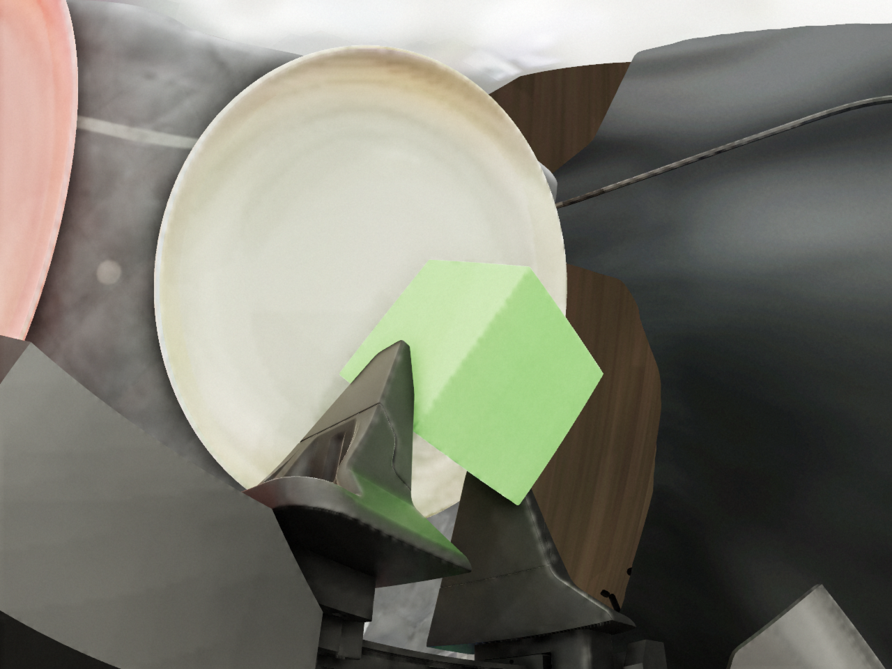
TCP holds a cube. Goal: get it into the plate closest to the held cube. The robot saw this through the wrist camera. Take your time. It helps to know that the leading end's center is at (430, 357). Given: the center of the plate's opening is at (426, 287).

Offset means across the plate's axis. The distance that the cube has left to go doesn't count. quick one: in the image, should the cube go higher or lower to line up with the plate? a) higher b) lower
a
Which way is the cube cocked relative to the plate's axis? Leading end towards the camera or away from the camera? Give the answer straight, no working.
Away
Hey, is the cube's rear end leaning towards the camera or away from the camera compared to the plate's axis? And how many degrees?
Towards, 7.3 degrees
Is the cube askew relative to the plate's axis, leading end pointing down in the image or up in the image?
Up
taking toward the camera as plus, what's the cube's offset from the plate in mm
+6 mm
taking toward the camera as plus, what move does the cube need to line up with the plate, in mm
-6 mm
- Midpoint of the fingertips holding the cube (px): (441, 394)
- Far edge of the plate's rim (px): (564, 310)
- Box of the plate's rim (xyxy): [162, 49, 565, 525]
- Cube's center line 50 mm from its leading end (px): (527, 397)
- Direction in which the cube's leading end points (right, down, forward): [-0.55, -0.17, 0.82]
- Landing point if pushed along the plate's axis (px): (408, 352)
